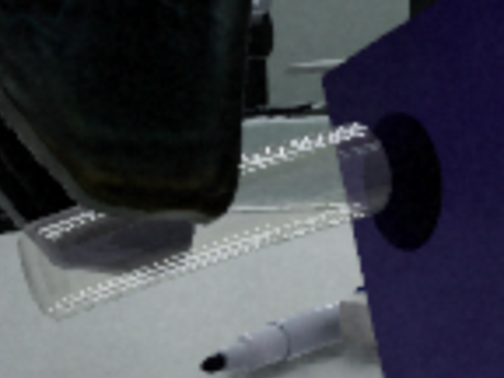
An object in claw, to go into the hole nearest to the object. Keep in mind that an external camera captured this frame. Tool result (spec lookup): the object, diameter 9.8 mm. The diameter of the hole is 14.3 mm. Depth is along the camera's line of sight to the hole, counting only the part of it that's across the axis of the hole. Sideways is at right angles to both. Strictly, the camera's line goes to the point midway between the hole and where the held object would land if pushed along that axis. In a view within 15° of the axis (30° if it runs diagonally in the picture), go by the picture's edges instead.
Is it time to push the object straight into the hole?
No. Tilt the object's back end 8° toward the top of the picture and 3° further from the camera, pivoting on its leading end. Move the object 2 mm toward the bottom of the picture and 4 mm nearer to the camera. Then slide it straight in.
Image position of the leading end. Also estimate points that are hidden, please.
(361, 169)
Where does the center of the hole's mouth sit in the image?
(400, 181)
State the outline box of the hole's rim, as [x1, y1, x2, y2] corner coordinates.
[363, 111, 442, 251]
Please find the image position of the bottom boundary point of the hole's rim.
(408, 251)
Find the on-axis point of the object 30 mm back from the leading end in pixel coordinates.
(88, 255)
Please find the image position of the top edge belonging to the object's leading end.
(350, 123)
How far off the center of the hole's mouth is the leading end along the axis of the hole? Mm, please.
2 mm
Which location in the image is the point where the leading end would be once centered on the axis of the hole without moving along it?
(384, 183)
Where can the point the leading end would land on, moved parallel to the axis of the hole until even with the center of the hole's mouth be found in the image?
(377, 167)
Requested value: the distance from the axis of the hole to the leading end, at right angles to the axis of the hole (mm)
4 mm
